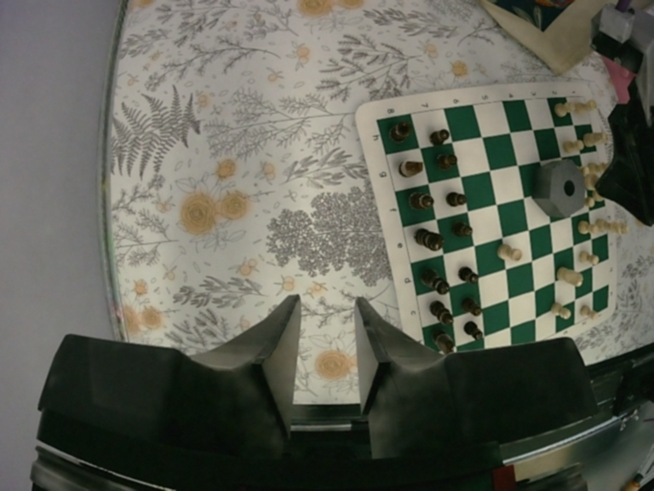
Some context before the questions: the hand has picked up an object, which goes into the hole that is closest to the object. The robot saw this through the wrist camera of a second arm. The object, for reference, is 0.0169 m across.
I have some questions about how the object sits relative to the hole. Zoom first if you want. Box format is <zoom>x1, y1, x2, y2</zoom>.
<zoom>520, 120, 620, 220</zoom>
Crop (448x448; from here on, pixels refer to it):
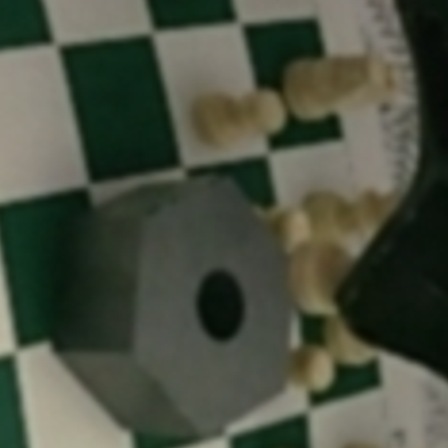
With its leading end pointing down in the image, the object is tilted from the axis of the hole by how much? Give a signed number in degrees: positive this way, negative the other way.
-1
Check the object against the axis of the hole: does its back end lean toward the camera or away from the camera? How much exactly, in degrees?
toward, 1°
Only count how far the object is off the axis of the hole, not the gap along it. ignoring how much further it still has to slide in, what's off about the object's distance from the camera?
it's too far
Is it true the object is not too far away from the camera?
No
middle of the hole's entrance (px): [220, 305]
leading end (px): [310, 275]
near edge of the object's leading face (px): [287, 275]
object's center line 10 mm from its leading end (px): [339, 275]
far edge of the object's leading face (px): [332, 275]
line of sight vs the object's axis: 47°
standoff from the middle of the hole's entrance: 29.7 mm
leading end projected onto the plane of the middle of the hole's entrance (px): [229, 278]
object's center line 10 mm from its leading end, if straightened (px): [339, 275]
